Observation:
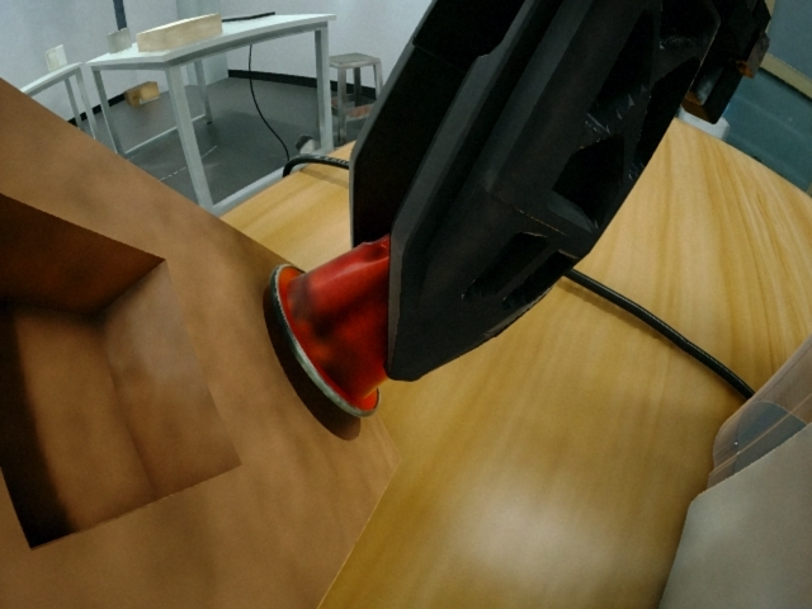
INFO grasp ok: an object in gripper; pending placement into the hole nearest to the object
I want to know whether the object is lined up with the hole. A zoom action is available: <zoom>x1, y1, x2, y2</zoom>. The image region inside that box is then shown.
<zoom>160, 210, 440, 490</zoom>
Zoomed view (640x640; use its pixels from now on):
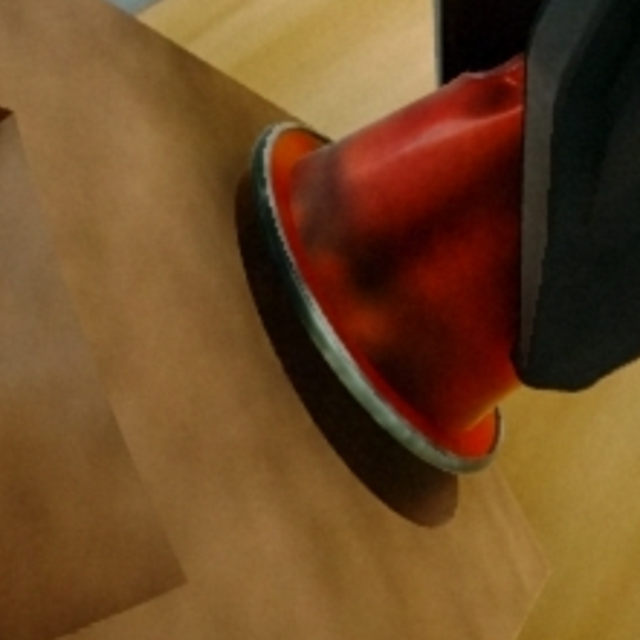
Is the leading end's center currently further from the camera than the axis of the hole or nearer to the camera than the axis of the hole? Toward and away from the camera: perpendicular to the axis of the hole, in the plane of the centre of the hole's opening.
nearer
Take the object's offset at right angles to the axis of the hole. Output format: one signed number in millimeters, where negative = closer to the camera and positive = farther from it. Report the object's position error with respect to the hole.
-2
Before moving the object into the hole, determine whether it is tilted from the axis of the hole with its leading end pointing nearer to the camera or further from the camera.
further
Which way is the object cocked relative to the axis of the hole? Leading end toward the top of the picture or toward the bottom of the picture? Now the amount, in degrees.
4° down
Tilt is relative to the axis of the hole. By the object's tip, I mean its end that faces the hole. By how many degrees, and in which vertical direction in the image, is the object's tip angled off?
4° down
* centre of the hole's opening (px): (356, 340)
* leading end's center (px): (378, 297)
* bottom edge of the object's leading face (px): (485, 465)
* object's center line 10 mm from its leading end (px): (466, 241)
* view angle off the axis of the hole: 72°
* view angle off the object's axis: 71°
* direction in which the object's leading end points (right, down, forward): [-0.84, 0.53, 0.11]
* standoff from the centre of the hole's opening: 5 mm
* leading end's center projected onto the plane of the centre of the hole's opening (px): (337, 319)
